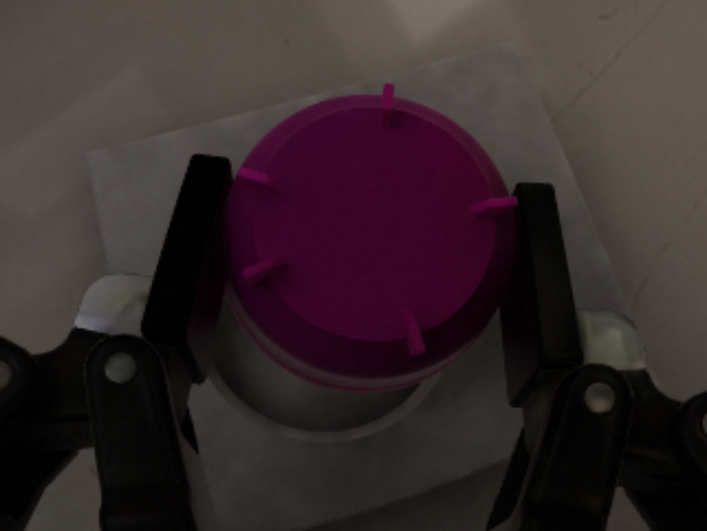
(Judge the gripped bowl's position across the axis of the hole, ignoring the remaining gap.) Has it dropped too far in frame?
No

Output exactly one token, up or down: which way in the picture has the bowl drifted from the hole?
up

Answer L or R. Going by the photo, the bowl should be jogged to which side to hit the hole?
L

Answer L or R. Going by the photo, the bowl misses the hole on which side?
R
